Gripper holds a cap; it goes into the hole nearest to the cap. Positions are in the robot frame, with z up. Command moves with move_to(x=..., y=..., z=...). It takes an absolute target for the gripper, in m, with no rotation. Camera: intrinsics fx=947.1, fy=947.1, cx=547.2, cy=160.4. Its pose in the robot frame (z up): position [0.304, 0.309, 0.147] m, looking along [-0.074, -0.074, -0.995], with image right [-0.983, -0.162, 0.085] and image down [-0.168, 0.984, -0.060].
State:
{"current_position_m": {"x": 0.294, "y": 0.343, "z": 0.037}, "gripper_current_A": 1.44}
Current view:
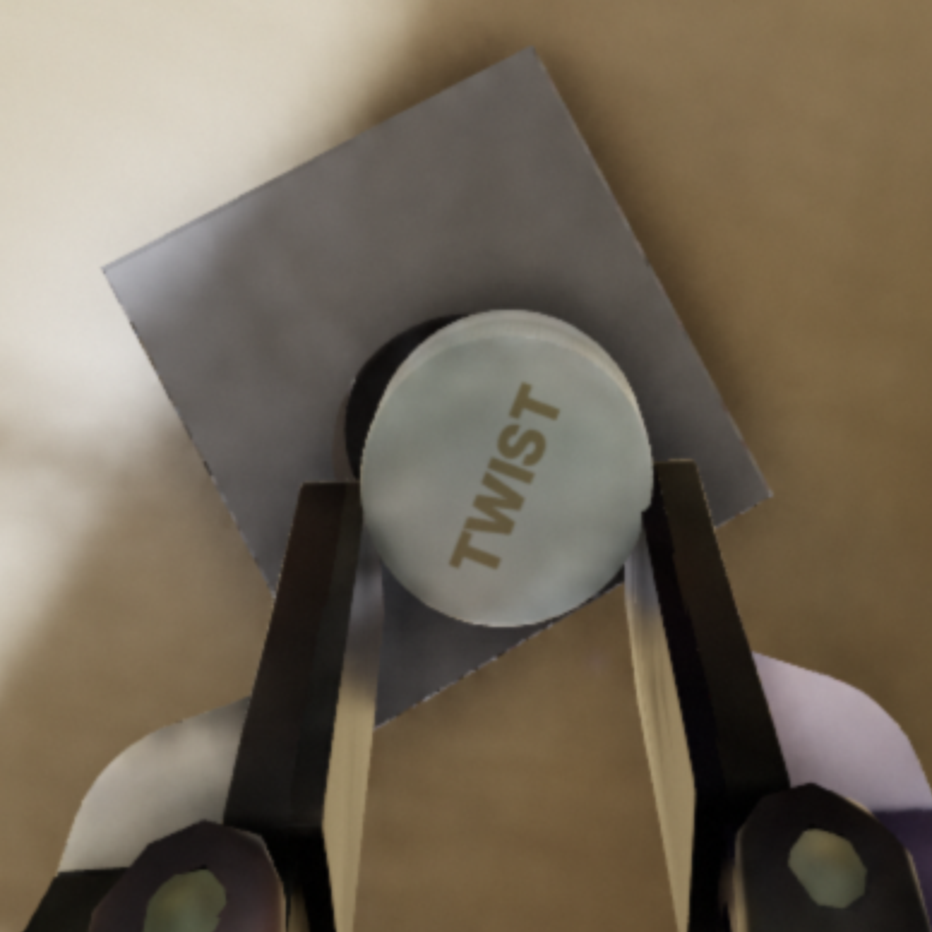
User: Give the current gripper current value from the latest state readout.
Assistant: 1.44 A

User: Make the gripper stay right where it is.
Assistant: move_to(x=0.294, y=0.343, z=0.037)

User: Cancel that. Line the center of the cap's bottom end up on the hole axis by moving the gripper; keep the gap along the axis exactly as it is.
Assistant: move_to(x=0.299, y=0.345, z=0.037)
